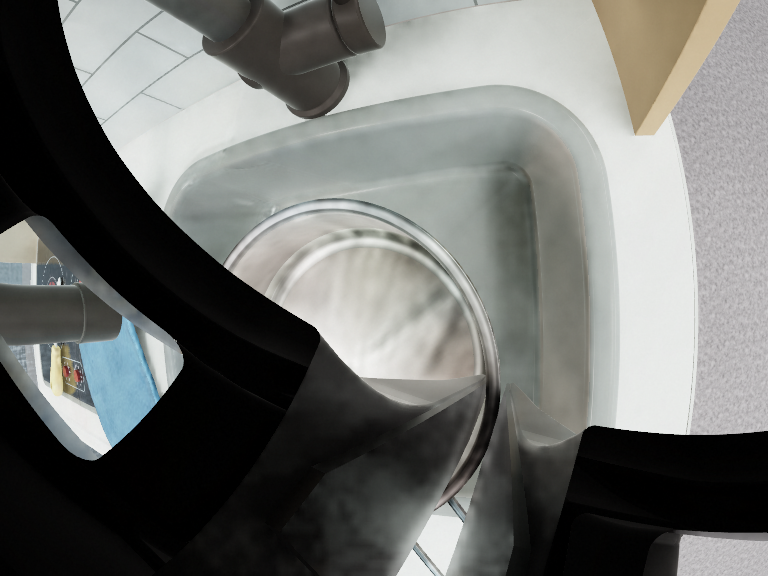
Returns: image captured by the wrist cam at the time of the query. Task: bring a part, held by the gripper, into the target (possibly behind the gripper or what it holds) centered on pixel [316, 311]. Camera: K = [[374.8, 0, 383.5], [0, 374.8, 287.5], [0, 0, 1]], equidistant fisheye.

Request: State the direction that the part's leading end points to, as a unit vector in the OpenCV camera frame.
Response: [0.39, 0.00, 0.92]
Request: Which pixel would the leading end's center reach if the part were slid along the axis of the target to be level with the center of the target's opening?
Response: [387, 349]
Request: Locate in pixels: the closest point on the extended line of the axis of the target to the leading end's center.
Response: [285, 314]
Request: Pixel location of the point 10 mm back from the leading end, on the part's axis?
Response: [349, 364]
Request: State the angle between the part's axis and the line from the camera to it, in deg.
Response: 28°
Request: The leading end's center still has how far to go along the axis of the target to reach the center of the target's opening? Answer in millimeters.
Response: 22.3 mm
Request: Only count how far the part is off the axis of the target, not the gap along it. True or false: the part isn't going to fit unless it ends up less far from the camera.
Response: False
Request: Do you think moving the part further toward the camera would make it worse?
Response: Yes
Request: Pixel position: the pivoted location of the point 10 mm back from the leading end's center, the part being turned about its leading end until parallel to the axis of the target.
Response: [349, 364]
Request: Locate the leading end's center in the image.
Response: [363, 358]
